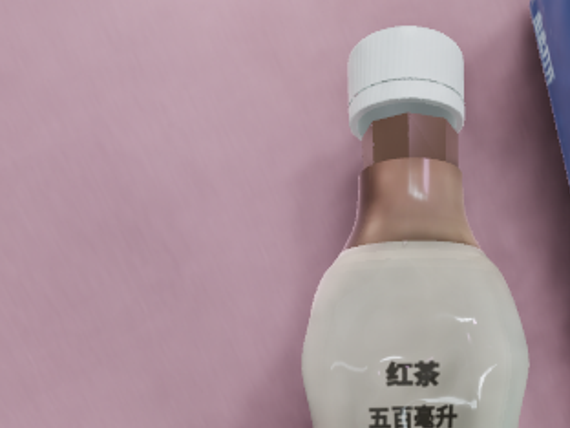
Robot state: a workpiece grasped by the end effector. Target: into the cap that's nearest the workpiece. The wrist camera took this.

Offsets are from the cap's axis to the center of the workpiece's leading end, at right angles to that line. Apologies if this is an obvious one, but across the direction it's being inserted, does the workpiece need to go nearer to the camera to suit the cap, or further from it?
further

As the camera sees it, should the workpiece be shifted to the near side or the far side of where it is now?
the far side

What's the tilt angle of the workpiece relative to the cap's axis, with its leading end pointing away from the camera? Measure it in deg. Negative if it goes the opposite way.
1

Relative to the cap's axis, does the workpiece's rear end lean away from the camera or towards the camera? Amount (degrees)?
Towards, 1°

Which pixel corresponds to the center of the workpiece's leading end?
(409, 135)

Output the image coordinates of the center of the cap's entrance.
(406, 127)

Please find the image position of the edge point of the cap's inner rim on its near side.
(405, 101)

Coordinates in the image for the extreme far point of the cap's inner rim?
(407, 147)

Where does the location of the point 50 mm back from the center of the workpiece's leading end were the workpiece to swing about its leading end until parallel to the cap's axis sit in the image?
(413, 326)

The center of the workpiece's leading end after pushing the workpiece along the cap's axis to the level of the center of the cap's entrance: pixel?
(409, 123)
